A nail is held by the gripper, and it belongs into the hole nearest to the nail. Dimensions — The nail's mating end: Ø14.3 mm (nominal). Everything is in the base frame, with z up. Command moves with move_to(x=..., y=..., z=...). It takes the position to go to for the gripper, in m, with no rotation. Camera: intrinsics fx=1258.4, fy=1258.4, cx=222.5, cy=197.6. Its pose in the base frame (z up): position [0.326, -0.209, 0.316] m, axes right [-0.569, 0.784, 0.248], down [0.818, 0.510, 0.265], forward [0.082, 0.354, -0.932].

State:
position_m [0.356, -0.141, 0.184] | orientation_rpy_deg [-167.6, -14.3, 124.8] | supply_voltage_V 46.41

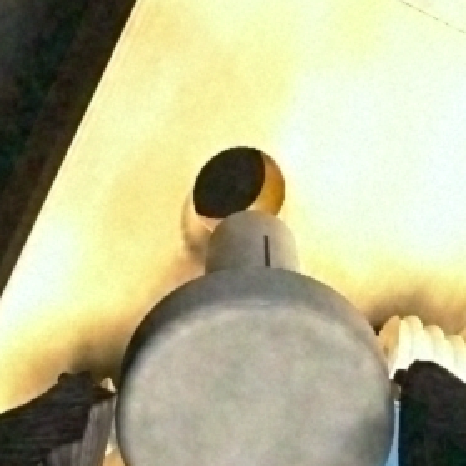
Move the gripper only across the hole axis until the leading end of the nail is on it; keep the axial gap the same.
move_to(x=0.350, y=-0.144, z=0.184)
